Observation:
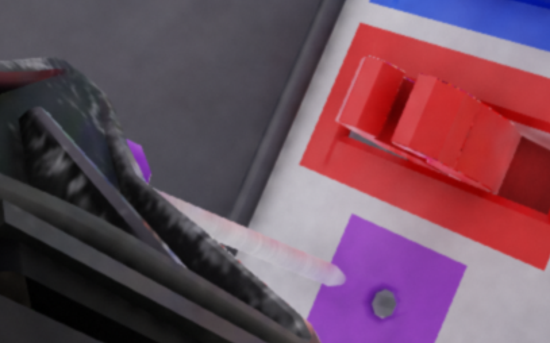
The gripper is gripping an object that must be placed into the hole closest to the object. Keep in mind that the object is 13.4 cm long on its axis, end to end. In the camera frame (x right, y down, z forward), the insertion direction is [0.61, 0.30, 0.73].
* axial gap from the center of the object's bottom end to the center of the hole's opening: 17.0 mm
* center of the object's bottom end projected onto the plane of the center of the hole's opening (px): (376, 290)
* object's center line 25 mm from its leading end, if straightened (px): (283, 261)

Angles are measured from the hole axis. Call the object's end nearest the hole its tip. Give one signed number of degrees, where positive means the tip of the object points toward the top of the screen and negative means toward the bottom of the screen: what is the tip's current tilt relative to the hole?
-4
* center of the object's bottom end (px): (341, 279)
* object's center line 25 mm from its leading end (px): (272, 251)
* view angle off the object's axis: 40 degrees

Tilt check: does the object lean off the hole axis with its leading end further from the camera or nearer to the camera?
nearer
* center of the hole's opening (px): (379, 302)
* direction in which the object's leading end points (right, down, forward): [0.70, 0.37, 0.61]
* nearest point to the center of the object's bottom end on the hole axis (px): (344, 292)

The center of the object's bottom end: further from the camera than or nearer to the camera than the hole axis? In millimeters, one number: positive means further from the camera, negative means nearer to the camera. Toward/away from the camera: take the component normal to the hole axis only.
1.8

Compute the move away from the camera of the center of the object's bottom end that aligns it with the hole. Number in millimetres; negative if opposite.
-1.8
